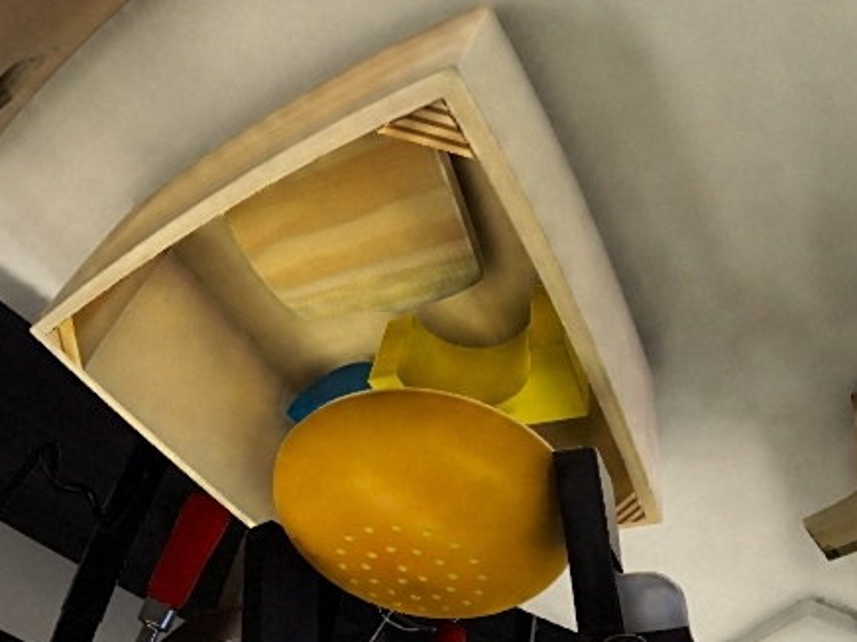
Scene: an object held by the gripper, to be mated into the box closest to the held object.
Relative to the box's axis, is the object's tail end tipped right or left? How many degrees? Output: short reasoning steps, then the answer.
Leading end at [428, 498]
20 mm back along its center line: [410, 570]
If it were straight, that would be at [413, 573]
The difference has a component of 3.5 px left
At about 4.64 px/mm, that's 3.5 / 4.64 = 0.8 mm
Its tail end leans asin(0.8 / 20) = 2° that way, so its leading end points right
So: 2 deg left
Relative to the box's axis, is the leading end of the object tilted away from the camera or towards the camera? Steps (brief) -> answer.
If it were straight, the object would be seen about 56° from end-on
It's seen about 52° from end-on
Its tail end leans 56 - 52 = 4° towards the camera, so its leading end points away from the camera
So: Away
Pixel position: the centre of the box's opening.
[343, 420]
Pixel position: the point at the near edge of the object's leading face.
[468, 393]
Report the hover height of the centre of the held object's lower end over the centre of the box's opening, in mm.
18.6
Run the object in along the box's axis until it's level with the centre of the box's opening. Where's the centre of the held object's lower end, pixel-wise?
[440, 438]
